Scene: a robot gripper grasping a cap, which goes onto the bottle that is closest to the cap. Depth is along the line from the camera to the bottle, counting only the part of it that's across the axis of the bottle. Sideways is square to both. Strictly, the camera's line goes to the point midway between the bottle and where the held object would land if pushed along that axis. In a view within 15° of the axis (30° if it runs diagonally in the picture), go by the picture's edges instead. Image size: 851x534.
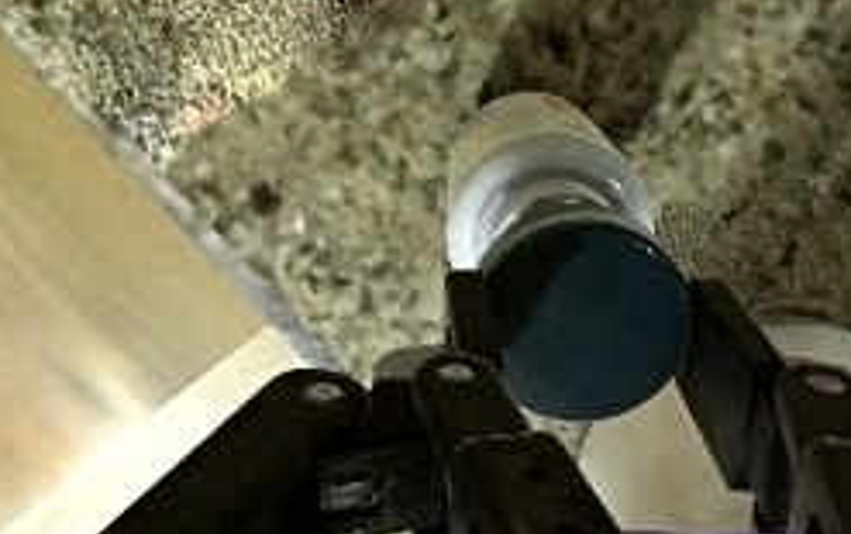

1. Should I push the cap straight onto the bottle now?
Not yet. Swing the cap's rear end 4 degrees nearer to the camera, pivoting on its leading end. Then slide it straight on.
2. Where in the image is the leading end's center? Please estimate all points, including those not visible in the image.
[572, 300]
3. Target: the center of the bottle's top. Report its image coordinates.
[560, 264]
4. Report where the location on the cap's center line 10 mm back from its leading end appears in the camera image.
[579, 322]
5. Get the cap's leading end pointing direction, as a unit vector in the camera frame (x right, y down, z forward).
[0.02, -0.34, 0.94]
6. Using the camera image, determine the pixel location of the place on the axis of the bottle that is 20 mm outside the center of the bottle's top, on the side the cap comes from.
[571, 295]
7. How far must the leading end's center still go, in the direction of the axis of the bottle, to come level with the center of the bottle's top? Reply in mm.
22.3 mm
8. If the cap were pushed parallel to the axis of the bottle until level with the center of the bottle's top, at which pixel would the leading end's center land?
[560, 265]
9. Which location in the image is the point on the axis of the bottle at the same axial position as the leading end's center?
[572, 299]
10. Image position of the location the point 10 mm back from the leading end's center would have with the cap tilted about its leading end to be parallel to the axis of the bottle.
[579, 319]
